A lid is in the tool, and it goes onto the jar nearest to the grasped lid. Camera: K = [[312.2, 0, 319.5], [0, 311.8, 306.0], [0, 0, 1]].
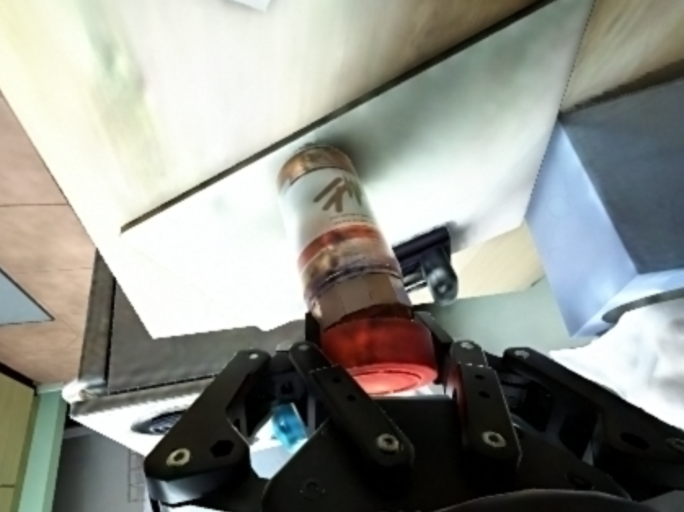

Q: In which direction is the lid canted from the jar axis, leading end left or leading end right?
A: right
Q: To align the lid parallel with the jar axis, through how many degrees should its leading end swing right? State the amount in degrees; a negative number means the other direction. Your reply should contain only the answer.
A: -11.8
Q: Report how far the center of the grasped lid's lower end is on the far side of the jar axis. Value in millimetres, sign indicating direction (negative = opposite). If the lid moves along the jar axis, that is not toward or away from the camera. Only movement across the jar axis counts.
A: 1.2
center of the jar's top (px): (367, 329)
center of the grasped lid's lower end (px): (371, 342)
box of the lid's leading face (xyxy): [315, 317, 430, 361]
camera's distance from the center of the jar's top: 15.6 cm
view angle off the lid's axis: 68.3 degrees
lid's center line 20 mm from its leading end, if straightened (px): (386, 382)
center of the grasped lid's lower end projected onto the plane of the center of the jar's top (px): (367, 330)
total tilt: 12.0 degrees
